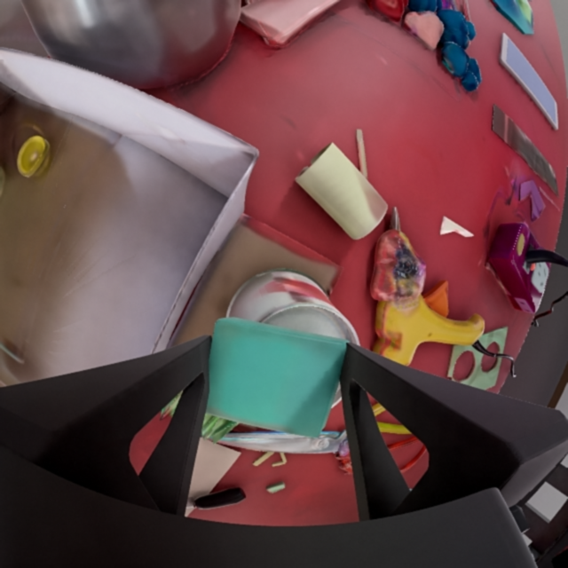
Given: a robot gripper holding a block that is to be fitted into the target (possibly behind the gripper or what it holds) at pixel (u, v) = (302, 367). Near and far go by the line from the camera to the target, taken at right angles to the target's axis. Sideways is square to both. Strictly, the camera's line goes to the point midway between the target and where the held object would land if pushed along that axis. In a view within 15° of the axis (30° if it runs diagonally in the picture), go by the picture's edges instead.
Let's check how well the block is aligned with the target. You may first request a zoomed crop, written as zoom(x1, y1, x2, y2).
zoom(110, 210, 420, 520)
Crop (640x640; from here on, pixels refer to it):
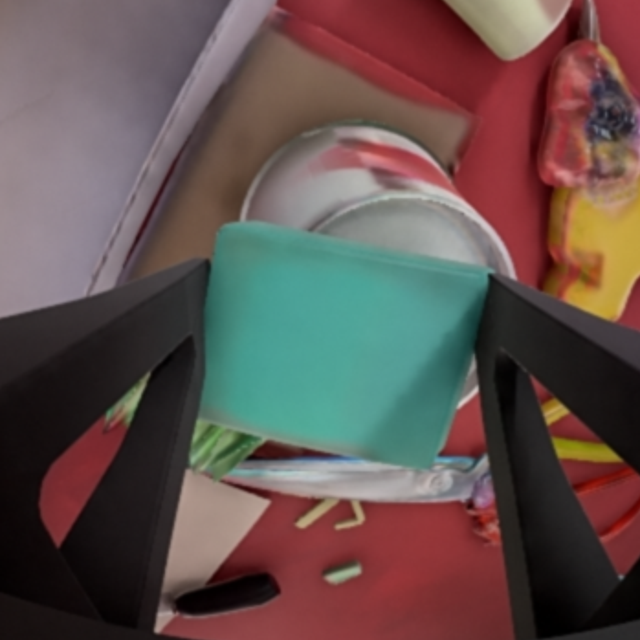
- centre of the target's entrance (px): [397, 325]
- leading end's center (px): [349, 346]
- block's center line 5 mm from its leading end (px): [349, 358]
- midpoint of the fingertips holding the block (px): [346, 299]
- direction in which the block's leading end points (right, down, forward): [-0.03, -0.10, 0.99]
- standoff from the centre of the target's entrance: 6.8 mm
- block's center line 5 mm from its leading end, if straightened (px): [354, 359]
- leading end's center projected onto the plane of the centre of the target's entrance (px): [343, 332]
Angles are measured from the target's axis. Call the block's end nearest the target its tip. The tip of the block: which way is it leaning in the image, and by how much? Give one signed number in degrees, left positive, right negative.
-8.2°
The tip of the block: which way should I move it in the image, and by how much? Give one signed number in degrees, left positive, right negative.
8.2°
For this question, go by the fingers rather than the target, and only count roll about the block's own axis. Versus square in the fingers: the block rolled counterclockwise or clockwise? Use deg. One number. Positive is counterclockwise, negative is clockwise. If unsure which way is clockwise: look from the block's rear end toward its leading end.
-8.7
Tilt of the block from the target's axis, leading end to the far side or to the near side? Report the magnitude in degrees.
far side, 4.7 degrees
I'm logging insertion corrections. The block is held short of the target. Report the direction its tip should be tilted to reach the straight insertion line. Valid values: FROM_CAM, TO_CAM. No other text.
TO_CAM
